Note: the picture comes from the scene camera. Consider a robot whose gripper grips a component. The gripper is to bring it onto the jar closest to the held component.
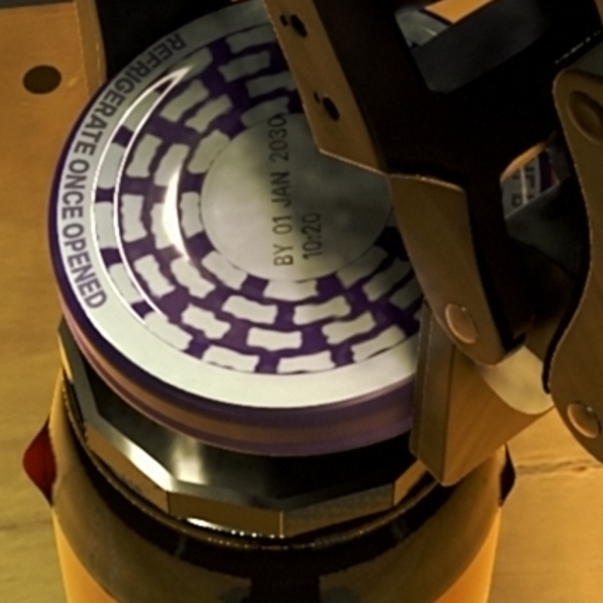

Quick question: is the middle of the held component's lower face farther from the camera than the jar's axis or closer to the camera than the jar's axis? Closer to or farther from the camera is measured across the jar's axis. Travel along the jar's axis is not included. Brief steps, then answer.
Lower end at (303, 224), jar at (272, 321)
Gap along the axis ≈ 23.9 mm
Pushed straight on, it lands at (301, 325)
Its miss has a component of 3.7 px closer to the camera
Scale that way ≈ 5.9 px/mm
Offset = 3.7 / 5.9 = 0.6 mm
Answer: closer

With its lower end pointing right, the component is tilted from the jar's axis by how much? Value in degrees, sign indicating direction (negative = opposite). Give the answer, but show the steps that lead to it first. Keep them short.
Lower end at (303, 224)
10 mm back along its center line: (293, 184)
If it were straight, that would be at (304, 177)
The difference has a component of 10.8 px left
At about 7.85 px/mm, that's 10.8 / 7.85 = 1.4 mm
Its upper end leans asin(1.4 / 10) = 8° that way, so its lower end points right
Answer: +8

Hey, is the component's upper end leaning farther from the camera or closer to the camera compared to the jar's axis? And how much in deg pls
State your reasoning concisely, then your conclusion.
Lower end at (303, 224)
10 mm back along its center line: (293, 184)
If it were straight, that would be at (304, 177)
The difference has a component of 6.1 px closer to the camera
At about 6.21 px/mm, that's 6.1 / 6.21 = 1.0 mm
Its upper end leans asin(1.0 / 10) = 6° that way, so its lower end points farther from the camera
Answer: closer, 6°

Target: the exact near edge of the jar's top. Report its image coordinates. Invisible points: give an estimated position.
(270, 511)

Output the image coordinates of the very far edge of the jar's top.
(274, 153)

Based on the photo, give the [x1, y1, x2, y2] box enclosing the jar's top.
[60, 154, 483, 509]

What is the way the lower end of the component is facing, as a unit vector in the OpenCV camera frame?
[0.16, 0.50, 0.85]
